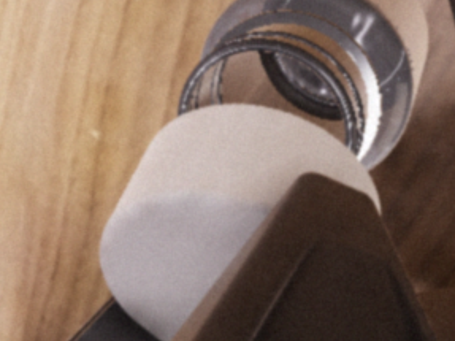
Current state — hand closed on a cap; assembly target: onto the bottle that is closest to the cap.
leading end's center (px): x=256, y=201
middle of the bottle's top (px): x=261, y=131
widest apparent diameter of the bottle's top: 189 px
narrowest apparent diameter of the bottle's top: 169 px
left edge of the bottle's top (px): x=174, y=119
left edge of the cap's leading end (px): x=144, y=186
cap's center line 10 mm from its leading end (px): x=240, y=248
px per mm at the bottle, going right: 5.5
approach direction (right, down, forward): [0.38, -0.31, 0.87]
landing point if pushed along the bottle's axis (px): x=284, y=159
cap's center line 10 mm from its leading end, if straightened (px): x=235, y=230
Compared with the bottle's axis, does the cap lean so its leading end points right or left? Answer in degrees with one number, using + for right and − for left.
-3.4
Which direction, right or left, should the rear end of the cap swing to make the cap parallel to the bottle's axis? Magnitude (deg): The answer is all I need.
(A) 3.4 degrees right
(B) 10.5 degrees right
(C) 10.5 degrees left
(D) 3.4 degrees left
D
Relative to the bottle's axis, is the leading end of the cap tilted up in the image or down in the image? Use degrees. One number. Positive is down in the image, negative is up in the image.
-18.3
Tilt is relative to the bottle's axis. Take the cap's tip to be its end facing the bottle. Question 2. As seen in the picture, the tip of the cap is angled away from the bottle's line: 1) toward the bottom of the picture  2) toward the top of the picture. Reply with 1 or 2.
2
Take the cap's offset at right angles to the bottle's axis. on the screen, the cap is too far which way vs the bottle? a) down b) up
a
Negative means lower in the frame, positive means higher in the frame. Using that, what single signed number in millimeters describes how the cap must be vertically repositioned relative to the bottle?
+4.5 mm
